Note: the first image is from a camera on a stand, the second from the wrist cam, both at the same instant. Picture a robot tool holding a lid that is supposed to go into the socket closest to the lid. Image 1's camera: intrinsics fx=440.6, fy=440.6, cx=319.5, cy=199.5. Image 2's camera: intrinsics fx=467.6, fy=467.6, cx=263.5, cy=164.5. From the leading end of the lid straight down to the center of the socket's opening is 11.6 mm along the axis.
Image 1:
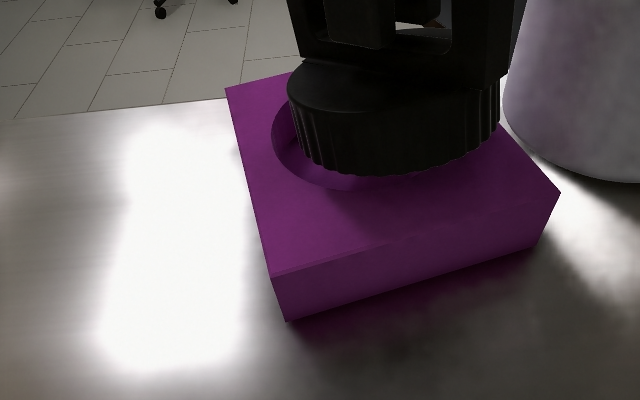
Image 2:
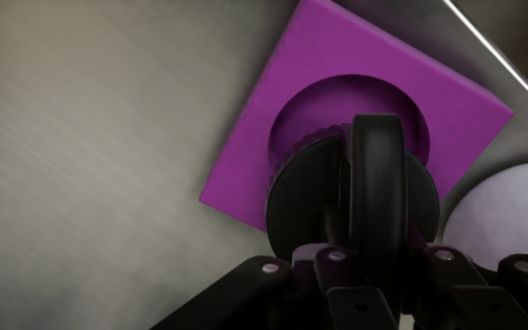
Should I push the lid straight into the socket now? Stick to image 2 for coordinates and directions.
Not yet. Tilt the lid's tail end 6 deg to the left and 12 deg further from the camera, pivoting on its leading end. Shift the lid 4.3 mm to the right and 17.9 mm nearer to the camera. Then slide it straight in.
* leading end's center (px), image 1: (394, 121)
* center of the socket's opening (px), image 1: (358, 124)
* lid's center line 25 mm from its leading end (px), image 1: (386, 52)
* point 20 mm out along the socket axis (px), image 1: (356, 81)
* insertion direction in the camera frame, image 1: [0.10, 0.65, 0.75]
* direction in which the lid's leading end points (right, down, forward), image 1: [0.20, 0.78, 0.59]
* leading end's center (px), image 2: (344, 202)
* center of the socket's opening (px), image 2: (347, 152)
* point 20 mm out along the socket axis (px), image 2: (351, 174)
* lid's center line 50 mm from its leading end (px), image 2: (368, 250)
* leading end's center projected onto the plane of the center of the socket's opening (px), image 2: (343, 189)
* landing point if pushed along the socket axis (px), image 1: (393, 145)

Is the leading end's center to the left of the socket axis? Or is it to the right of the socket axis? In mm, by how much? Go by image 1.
right, 13.3 mm
